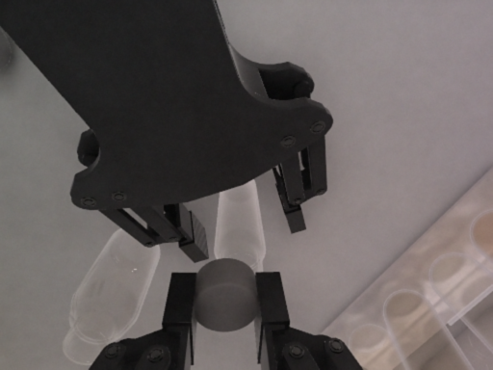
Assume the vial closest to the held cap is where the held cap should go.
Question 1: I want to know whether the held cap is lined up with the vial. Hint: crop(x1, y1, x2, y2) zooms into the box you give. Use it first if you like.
crop(160, 210, 290, 340)
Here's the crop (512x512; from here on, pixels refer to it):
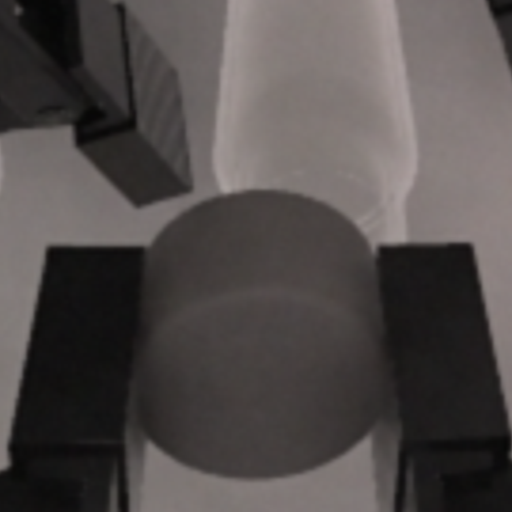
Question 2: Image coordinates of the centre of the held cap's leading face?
(259, 280)
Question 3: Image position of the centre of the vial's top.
(319, 244)
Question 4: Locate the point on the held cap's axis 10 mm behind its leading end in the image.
(258, 371)
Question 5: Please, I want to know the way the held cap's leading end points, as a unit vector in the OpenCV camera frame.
[-0.05, -0.45, 0.89]
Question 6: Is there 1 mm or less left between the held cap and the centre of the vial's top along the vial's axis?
No
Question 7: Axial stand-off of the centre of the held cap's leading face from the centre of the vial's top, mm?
7.6 mm
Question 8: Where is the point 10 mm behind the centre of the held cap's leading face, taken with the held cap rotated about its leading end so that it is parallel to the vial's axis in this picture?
(256, 365)
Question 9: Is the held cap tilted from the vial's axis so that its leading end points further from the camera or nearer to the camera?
Nearer
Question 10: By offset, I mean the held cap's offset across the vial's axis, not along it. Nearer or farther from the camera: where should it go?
farther
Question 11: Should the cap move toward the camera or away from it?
away
